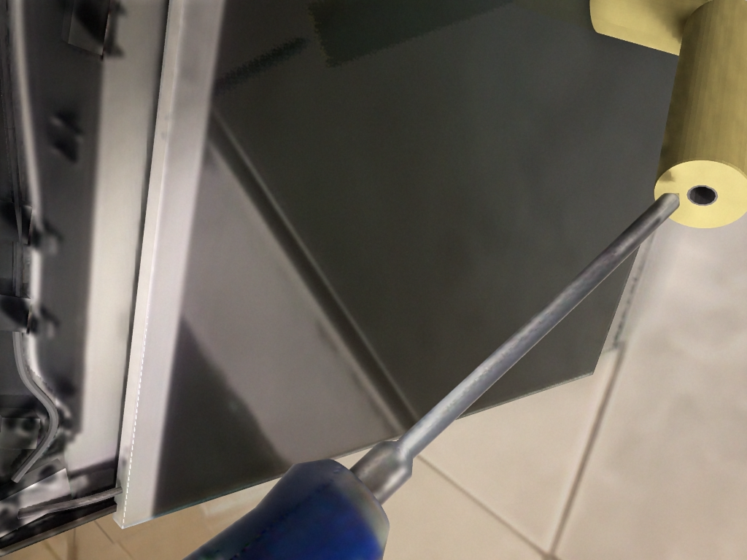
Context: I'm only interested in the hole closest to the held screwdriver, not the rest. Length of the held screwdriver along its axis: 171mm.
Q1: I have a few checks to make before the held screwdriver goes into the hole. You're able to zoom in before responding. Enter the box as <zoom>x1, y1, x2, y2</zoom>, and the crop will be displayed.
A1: <zoom>547, 120, 747, 320</zoom>
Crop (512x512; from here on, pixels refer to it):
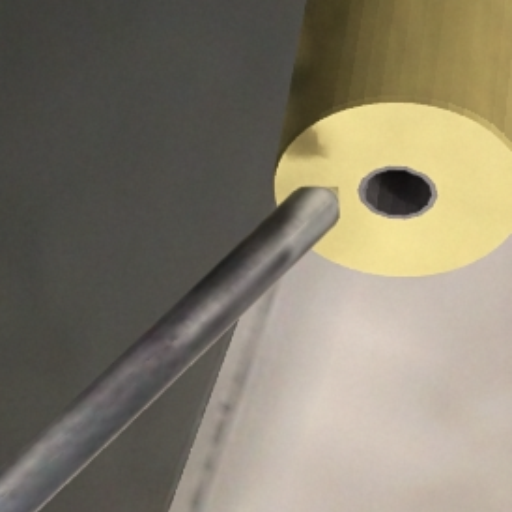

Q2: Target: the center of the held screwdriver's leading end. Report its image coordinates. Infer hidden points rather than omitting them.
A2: (338, 185)

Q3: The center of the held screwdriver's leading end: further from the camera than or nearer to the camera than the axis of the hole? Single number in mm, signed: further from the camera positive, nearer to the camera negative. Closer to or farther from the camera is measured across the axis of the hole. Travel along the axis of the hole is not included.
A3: -2.2

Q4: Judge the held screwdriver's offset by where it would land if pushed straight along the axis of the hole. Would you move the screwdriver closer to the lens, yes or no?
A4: No

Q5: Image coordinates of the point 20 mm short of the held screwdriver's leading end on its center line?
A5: (183, 336)

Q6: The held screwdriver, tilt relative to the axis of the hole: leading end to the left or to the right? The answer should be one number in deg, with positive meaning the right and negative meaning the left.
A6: 25.0

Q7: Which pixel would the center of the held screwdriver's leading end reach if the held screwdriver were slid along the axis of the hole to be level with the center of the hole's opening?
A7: (341, 164)

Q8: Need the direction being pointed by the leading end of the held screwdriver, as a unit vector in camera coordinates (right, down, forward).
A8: [0.69, -0.57, 0.44]

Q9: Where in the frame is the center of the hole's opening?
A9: (397, 192)

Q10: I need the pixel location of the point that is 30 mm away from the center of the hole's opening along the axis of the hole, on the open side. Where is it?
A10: (354, 500)
